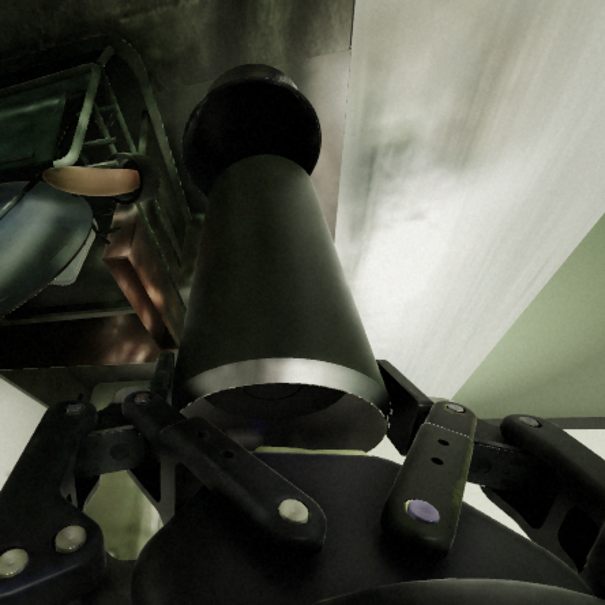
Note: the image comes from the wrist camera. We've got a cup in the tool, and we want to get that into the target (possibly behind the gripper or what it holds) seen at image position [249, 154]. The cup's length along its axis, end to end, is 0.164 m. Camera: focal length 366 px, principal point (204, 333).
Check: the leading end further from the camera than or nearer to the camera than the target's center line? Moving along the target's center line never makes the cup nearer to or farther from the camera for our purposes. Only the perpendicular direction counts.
further

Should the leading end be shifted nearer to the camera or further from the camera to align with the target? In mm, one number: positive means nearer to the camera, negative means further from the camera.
27.5

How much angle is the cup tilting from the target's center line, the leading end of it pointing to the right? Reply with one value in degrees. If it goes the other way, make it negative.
-1

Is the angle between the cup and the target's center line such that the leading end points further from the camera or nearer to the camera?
further

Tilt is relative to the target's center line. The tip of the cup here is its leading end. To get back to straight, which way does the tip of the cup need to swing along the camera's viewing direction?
Toward the camera
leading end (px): (260, 208)
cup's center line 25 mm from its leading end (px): (262, 230)
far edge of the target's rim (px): (251, 208)
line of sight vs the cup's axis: 31°
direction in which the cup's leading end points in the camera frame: [0.06, -0.77, 0.64]
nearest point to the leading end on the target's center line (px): (250, 171)
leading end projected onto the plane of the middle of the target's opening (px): (259, 191)
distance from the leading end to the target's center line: 28.1 mm
